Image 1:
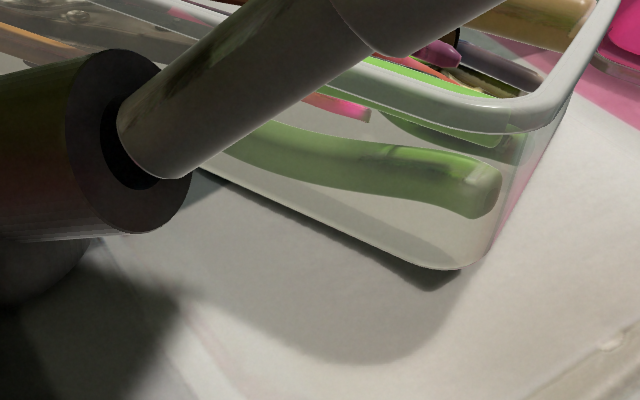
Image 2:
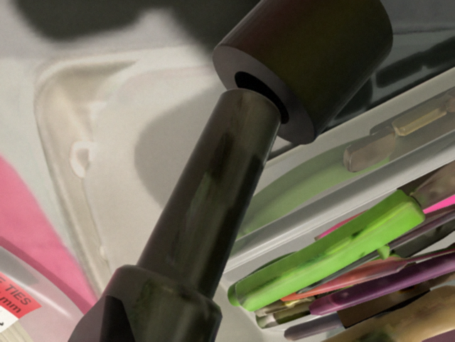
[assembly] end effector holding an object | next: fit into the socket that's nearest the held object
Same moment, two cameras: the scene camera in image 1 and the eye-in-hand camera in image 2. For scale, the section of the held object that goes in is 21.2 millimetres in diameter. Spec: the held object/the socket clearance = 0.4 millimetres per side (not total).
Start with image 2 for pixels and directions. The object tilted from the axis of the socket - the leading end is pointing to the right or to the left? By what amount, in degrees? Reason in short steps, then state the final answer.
Leading end at (251, 108)
50 mm back along its center line: (184, 260)
If it were straight, that would be at (137, 231)
The difference has a component of 51.7 px to the right
At about 3.62 px/mm, that's 51.7 / 3.62 = 14.3 mm
Its back end leans asin(14.3 / 50) = 17° that way, so its leading end points to the left
So: 17° left
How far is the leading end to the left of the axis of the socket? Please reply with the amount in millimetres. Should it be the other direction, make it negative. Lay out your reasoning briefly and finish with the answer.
Leading end at (251, 108), socket at (261, 98)
Gap along the axis ≈ 4.5 mm
Pushed straight in, it lands at (260, 98)
Its miss has a component of 0.6 px to the left
Scale that way ≈ 3.24 px/mm
Offset = 0.6 / 3.24 = 0.2 mm
So: 0.2
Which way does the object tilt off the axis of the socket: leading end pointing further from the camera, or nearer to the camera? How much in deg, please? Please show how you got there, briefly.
If it were straight, the object would be seen about 72° from end-on
It's seen about 59° from end-on
Its back end leans 72 - 59 = 13° nearer to the camera, so its leading end points further from the camera
So: 13° further
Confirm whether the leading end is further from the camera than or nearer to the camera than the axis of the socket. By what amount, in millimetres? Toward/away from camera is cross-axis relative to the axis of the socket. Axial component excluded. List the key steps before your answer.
Image 2: leading end at (251, 108), socket at (261, 98)
Image 1: leading end at (152, 140), socket at (136, 141)
Let g be the gap along the axis, d the offset away from image 2's camera, and s the offset to the right in image 2
s ≈ -0.2 mm
In image 2 it looks 4.3 mm out along the axis: 0.94 g + 0.34 d = 4.3
In image 1 it looks 0.3 mm across the axis (down is positive): 0.64 d - 0.77 s = 0.3
Solving: g = 4.5 mm, d = 0.2 mm
So: 0.2 mm further
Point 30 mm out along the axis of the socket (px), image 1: (247, 124)
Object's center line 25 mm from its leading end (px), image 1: (231, 82)
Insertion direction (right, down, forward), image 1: [-0.88, 0.08, 0.48]
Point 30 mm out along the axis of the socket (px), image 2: (195, 169)
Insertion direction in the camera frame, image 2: [0.66, -0.73, 0.17]
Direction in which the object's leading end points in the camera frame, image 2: [0.37, -0.85, 0.37]
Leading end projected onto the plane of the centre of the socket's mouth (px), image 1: (136, 142)
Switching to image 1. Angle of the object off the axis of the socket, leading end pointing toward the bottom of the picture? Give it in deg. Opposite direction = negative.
22
